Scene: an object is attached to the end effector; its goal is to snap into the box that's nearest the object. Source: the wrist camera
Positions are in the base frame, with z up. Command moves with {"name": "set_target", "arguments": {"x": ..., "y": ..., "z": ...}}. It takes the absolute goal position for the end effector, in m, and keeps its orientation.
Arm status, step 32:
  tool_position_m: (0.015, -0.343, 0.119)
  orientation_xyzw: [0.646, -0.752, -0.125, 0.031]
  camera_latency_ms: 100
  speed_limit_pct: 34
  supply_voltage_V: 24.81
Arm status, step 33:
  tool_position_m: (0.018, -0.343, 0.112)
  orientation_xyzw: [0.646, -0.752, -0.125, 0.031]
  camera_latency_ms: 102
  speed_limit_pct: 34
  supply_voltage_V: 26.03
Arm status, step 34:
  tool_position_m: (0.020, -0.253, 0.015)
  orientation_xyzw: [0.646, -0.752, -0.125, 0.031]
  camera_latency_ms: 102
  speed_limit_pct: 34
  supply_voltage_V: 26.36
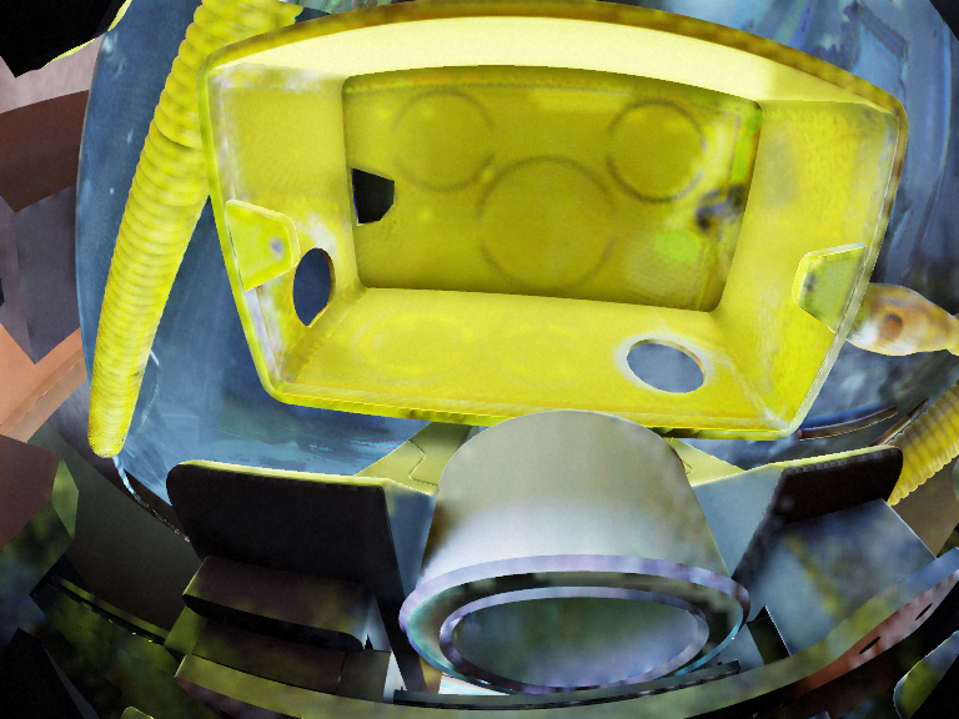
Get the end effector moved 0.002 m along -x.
{"name": "set_target", "arguments": {"x": 0.018, "y": -0.253, "z": 0.015}}
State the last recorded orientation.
[0.646, -0.752, -0.125, 0.031]
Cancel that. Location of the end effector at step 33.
(0.018, -0.343, 0.112)
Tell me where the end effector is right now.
(0.020, -0.253, 0.015)
